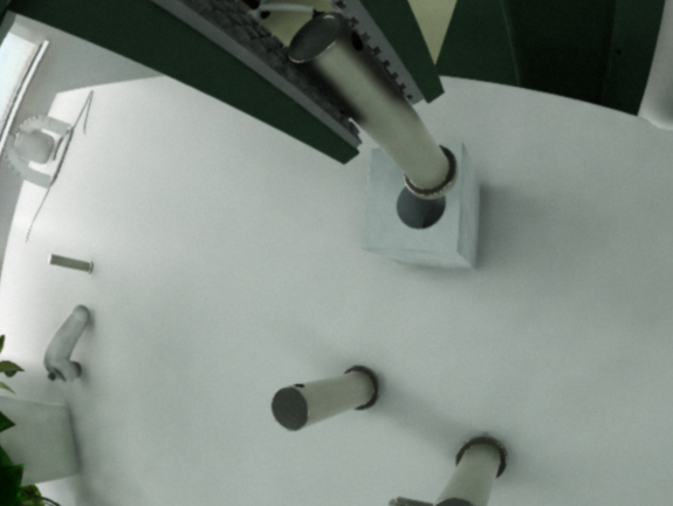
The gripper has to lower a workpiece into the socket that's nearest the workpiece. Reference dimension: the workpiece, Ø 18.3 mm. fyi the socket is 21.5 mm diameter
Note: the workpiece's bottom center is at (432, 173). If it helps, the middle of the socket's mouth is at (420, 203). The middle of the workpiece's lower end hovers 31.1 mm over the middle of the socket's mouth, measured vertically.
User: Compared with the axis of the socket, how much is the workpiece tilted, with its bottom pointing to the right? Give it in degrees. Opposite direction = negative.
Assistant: 3

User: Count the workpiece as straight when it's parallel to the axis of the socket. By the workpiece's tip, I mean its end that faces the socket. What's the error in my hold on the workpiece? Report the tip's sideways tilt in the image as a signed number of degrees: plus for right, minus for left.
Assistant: 3°

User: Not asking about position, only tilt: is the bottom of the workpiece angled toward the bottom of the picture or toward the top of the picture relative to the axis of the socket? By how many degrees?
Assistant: Down, 4 degrees

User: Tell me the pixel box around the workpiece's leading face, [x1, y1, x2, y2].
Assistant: [406, 148, 459, 200]

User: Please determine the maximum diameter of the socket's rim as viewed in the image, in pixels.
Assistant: 52 px

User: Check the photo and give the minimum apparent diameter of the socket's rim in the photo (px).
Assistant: 47 px

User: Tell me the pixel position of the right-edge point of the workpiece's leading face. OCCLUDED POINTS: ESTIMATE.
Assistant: (459, 167)

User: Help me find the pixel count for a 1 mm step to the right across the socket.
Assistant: 2.3

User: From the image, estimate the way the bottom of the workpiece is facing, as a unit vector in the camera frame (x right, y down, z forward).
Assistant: [0.58, 0.29, 0.76]

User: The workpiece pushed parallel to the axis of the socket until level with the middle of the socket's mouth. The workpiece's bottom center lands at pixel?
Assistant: (452, 202)
